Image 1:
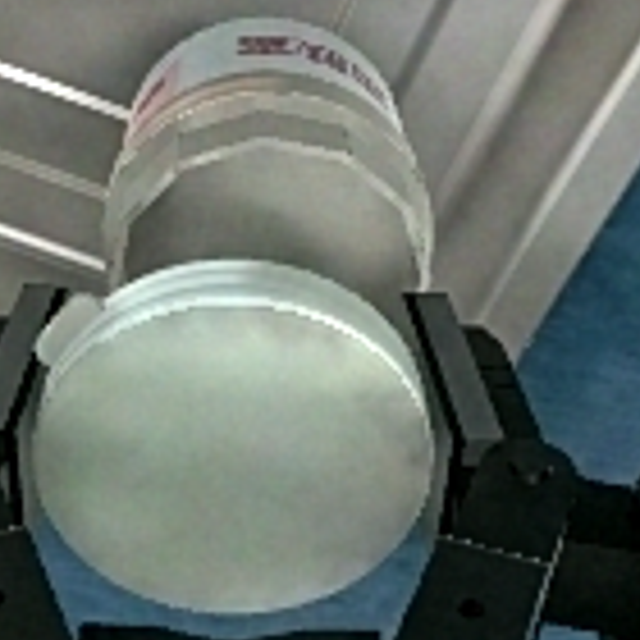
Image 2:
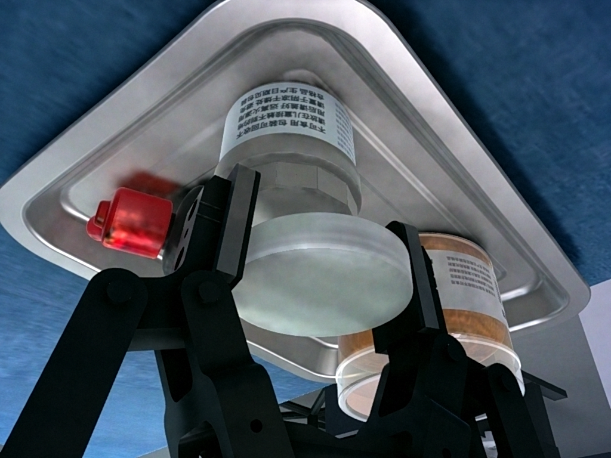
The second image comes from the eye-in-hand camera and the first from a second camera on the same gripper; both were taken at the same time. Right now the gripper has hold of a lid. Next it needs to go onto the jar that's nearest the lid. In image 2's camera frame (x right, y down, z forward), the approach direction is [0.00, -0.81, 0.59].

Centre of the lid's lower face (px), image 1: (233, 425)
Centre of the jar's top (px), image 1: (269, 283)
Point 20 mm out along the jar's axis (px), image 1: (272, 365)
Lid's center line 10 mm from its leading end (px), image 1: (232, 471)
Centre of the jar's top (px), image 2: (285, 231)
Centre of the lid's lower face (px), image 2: (317, 265)
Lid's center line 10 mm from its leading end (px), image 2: (317, 296)
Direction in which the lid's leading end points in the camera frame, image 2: [0.01, -0.82, 0.58]
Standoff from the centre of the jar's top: 18 mm
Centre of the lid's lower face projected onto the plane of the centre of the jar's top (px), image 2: (316, 216)
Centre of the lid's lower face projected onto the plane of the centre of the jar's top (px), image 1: (233, 349)
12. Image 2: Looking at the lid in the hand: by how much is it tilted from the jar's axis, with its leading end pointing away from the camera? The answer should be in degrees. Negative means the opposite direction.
-1
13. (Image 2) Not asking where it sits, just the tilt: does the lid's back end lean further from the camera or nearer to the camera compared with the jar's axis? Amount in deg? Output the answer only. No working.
Further, 1°
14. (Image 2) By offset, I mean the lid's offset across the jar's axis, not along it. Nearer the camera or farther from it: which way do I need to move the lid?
Farther from it.
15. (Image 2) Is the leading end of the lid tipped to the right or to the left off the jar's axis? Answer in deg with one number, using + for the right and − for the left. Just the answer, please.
0
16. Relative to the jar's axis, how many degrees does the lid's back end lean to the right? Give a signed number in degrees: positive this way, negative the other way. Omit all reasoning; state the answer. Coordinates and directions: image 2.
0
